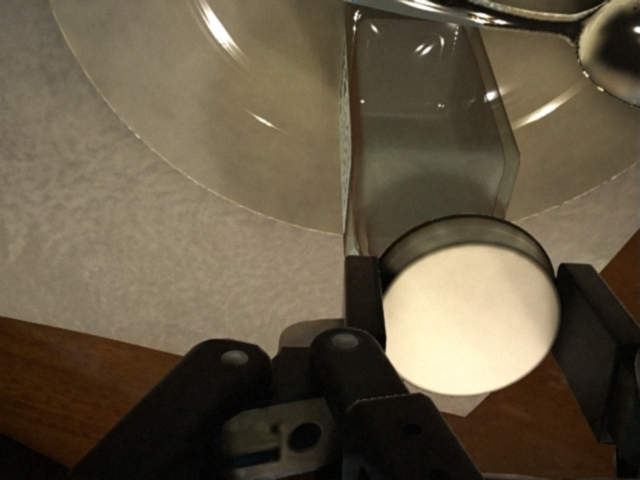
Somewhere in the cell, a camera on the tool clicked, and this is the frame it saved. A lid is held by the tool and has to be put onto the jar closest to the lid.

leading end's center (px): (459, 296)
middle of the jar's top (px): (437, 276)
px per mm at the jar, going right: 4.2
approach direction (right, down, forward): [0.00, -0.68, 0.73]
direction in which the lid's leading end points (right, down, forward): [0.01, -0.47, 0.88]
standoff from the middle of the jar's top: 7.5 mm
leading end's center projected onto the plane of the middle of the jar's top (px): (455, 273)
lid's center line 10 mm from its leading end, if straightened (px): (465, 329)

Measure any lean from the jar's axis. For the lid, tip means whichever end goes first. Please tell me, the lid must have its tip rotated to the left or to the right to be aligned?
To the right.

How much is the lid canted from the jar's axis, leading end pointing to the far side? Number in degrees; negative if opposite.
14

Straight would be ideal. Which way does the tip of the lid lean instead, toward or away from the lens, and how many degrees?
Away from the lens, 14°
